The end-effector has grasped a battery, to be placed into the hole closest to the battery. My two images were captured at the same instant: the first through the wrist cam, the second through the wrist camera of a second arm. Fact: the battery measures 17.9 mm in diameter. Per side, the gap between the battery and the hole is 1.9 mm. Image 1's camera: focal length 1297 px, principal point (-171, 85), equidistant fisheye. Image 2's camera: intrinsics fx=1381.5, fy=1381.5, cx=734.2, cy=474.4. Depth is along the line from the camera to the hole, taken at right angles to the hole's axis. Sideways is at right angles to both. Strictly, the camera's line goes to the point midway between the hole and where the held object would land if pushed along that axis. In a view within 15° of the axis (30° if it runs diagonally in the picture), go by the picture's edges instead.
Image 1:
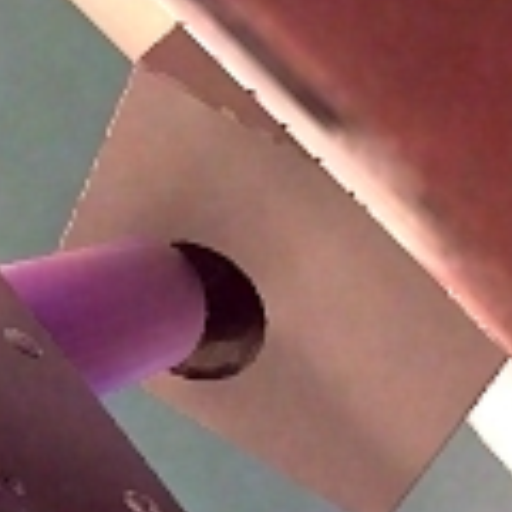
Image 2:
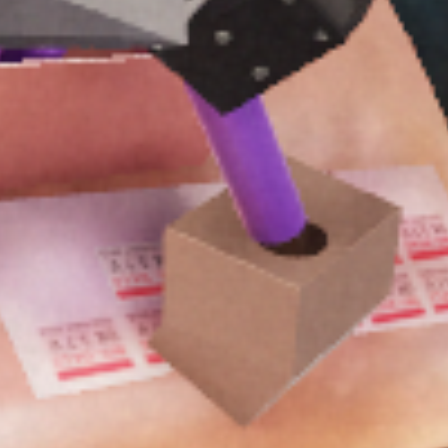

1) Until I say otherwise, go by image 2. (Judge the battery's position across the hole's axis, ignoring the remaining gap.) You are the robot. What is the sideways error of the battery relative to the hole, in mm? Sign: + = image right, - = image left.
-4.2 mm

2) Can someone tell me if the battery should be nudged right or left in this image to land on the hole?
It should be nudged right.

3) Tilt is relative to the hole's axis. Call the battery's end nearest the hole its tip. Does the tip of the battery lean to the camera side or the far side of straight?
It leans to the far side, by 4.3°.

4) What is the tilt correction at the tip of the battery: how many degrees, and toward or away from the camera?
4.3° toward the camera

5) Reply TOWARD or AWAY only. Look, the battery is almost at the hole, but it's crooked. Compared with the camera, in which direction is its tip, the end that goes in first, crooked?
AWAY

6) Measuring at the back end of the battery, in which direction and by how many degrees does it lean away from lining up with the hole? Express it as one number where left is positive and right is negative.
+20.4°

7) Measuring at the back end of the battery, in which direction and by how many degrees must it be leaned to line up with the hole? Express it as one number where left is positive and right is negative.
-20.4°

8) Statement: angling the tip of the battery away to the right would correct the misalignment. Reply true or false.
false

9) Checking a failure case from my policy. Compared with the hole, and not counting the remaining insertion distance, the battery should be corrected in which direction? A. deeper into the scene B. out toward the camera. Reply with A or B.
A

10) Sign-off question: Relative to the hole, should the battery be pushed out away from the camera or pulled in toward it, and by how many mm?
Out away from the camera, 3.4 mm
